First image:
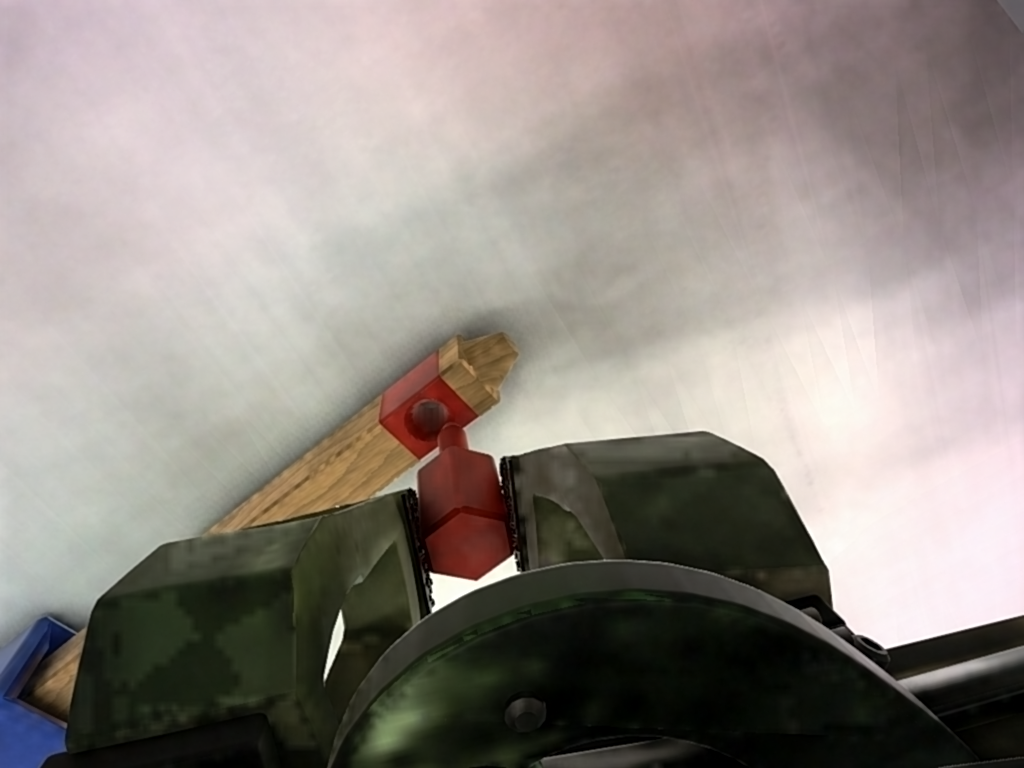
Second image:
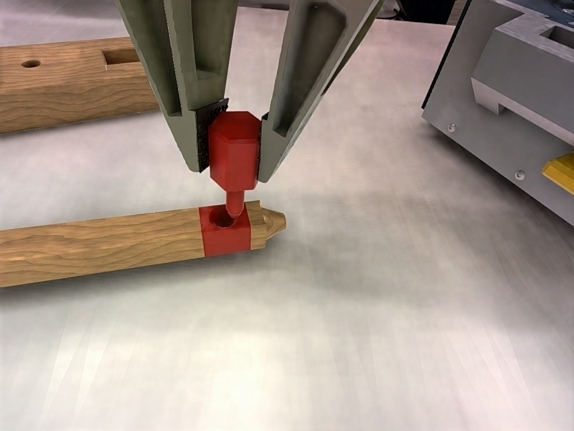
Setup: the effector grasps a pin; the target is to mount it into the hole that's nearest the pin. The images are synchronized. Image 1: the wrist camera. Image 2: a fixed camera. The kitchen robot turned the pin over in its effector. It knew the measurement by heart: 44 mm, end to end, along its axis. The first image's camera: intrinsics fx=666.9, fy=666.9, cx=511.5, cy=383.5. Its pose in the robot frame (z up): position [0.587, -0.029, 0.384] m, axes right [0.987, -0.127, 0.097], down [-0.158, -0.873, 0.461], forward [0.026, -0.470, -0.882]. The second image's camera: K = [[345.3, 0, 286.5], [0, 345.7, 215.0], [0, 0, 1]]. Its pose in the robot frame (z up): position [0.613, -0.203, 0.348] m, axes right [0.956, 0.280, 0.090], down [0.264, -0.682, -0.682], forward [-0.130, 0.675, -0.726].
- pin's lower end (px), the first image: (450, 426)
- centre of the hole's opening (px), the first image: (429, 420)
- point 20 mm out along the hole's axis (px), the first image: (428, 465)
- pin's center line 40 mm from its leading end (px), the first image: (466, 534)
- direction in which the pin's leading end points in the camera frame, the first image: [-0.16, -0.46, 0.87]
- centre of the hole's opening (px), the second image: (224, 216)
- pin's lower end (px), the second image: (234, 215)
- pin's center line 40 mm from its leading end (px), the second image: (238, 135)
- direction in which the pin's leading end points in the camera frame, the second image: [-0.14, 0.65, 0.74]
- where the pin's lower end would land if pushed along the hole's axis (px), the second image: (234, 221)
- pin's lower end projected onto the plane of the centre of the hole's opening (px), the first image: (450, 420)

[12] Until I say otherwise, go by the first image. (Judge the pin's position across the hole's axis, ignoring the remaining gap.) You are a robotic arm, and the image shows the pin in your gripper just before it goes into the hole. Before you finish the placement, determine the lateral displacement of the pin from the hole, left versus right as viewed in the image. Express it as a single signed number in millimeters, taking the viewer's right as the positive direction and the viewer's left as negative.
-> +5.1 mm

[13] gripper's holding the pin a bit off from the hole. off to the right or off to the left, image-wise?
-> to the right

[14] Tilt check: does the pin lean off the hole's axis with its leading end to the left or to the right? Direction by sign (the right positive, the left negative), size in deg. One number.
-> -4

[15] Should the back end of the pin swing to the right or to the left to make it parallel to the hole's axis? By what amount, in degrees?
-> left, 4°

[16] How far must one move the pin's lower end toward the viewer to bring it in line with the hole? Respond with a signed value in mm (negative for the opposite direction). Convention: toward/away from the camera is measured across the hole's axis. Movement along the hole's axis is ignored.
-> 0.0

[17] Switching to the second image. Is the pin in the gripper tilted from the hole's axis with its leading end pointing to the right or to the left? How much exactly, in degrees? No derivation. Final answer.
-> left, 3°

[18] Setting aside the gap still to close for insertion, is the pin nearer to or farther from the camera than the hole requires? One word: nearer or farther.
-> nearer
